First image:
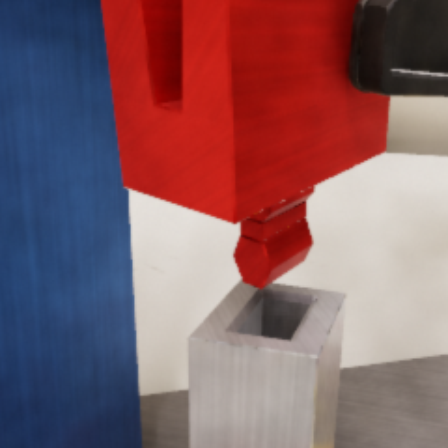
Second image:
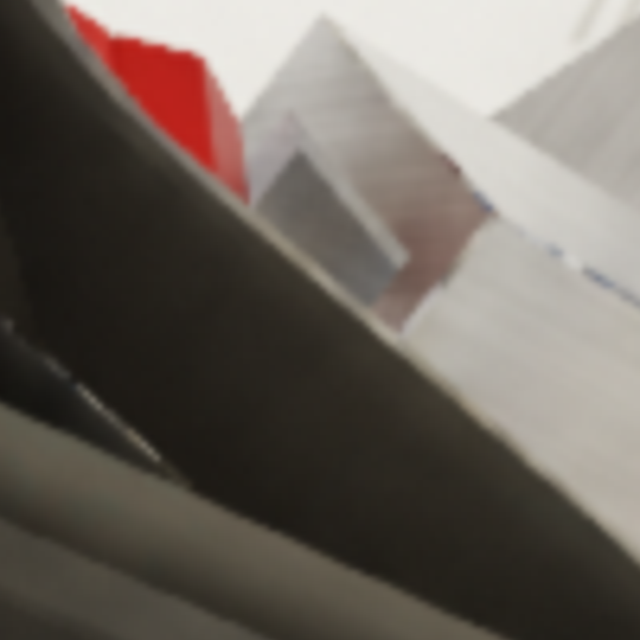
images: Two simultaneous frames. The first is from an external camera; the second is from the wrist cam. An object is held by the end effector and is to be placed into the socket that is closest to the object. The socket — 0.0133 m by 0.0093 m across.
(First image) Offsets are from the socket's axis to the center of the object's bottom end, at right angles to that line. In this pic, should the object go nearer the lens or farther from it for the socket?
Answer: Nearer

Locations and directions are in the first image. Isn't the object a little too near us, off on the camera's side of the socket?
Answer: No

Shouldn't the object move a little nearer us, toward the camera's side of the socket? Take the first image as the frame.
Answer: Yes

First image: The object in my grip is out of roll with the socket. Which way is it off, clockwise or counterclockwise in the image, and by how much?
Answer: Clockwise, by 20.0°.

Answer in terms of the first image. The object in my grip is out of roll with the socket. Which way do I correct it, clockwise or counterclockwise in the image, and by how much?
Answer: Counterclockwise, by 20.0°.

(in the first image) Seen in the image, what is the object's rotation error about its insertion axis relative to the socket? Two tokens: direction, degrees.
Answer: clockwise 20.0

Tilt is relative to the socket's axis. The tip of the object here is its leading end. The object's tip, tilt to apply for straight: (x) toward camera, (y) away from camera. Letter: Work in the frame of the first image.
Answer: x

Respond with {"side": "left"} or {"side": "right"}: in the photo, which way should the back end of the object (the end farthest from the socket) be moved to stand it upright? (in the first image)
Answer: {"side": "right"}
